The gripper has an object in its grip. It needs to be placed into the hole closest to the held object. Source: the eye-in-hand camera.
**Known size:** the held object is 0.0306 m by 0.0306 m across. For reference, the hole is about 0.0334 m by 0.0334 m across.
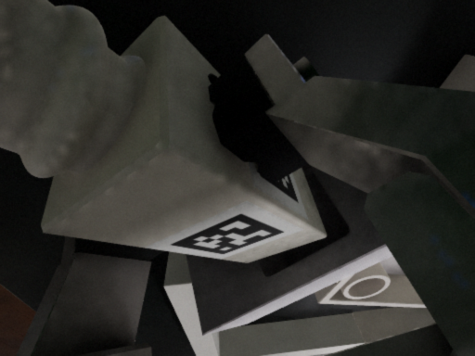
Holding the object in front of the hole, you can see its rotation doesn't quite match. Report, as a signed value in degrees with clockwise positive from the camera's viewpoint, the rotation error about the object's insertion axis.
+10 degrees

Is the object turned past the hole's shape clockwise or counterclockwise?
clockwise

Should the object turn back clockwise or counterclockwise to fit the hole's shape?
counterclockwise

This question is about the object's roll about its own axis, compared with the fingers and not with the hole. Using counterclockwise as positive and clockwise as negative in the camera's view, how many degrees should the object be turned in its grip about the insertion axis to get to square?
+8°

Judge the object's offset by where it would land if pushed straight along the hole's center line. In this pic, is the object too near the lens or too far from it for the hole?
Too far

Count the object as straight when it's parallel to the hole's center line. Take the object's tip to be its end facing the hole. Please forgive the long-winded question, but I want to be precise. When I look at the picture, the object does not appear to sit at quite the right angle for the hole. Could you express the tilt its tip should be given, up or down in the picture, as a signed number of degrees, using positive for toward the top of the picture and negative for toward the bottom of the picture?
+3°

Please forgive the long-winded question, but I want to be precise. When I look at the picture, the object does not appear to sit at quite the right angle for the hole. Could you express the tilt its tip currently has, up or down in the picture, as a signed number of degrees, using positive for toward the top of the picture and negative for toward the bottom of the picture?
-3°

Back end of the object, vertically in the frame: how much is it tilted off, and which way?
3°, up
